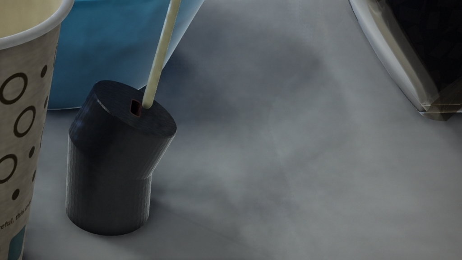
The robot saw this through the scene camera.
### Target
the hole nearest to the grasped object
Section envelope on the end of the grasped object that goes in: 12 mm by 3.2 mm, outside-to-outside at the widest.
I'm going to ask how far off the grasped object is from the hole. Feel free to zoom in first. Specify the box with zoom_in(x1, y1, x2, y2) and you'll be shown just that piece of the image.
zoom_in(100, 0, 240, 140)
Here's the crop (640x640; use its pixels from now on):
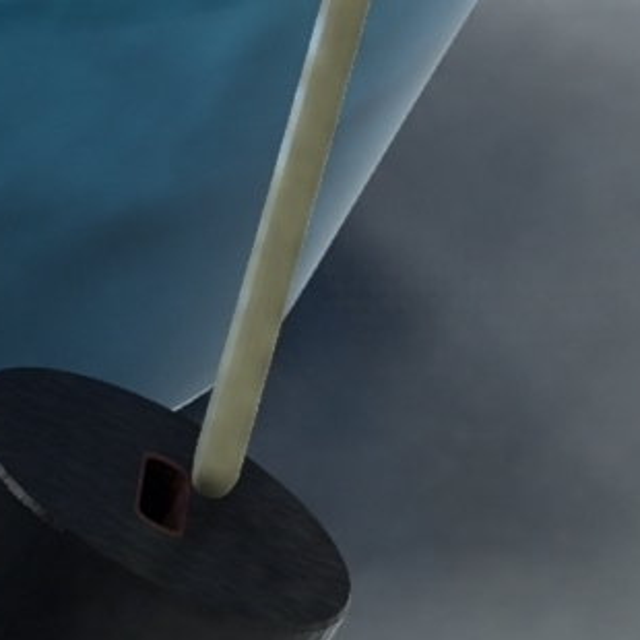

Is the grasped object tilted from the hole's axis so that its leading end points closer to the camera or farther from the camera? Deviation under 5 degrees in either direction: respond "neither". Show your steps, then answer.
If it were straight, the grasped object would be seen about 68° from end-on
It's seen about 84° from end-on
Its tail end leans 84 - 68 = 16° farther from the camera, so its leading end points closer to the camera
Answer: Closer

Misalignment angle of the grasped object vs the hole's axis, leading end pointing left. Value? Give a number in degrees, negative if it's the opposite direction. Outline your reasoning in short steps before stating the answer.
Leading end at (207, 496)
30 mm back along its center line: (306, 147)
If it were straight, that would be at (383, 202)
The difference has a component of 94.4 px left
At about 12.27 px/mm, that's 94.4 / 12.27 = 7.7 mm
Its tail end leans asin(7.7 / 30) = 15° that way, so its leading end points right
Answer: -15

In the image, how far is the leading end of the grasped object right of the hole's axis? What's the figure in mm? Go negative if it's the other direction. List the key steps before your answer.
Leading end at (207, 496), hole at (163, 494)
Gap along the axis ≈ 1.7 mm
Pushed straight in, it lands at (198, 512)
Its miss has a component of 39.5 px right
Scale that way ≈ 12.11 px/mm
Offset = 39.5 / 12.11 = 3.3 mm
Answer: 3.3

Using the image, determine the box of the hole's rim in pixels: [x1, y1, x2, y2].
[139, 458, 186, 530]

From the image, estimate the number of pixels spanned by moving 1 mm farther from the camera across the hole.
4.5

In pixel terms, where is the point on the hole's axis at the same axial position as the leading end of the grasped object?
(172, 478)
